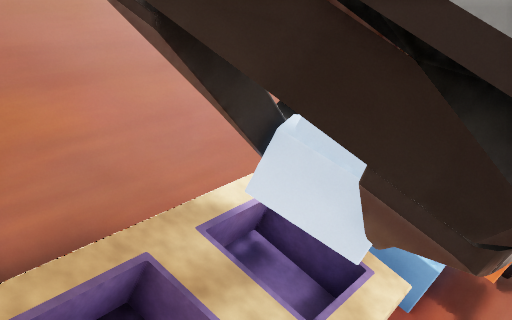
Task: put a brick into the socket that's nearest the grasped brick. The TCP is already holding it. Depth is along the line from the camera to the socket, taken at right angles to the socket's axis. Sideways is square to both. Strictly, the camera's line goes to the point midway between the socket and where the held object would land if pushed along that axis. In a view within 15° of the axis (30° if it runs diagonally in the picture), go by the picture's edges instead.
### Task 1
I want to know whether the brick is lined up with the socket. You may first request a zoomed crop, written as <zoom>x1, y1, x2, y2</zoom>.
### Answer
<zoom>140, 30, 430, 320</zoom>
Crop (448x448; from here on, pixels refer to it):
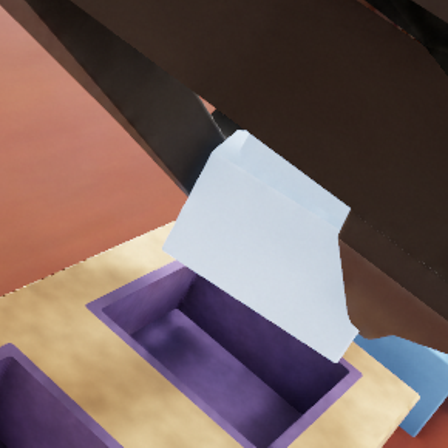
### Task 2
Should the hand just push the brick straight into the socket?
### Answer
Not yet. Twist the brick 11° clockwise, as seen from its rear end. Then push it straight in.
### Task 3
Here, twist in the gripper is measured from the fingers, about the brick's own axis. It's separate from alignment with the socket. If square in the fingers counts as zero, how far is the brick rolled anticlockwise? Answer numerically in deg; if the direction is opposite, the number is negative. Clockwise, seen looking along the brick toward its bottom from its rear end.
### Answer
12
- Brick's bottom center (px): (276, 266)
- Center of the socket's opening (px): (231, 342)
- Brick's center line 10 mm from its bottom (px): (305, 219)
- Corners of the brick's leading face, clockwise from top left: (159, 249), (228, 185), (379, 280), (336, 364)
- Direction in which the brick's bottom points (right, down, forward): [-0.41, 0.78, 0.47]
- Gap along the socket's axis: 18 mm
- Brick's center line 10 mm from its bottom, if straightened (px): (305, 219)
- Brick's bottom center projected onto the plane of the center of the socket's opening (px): (230, 341)
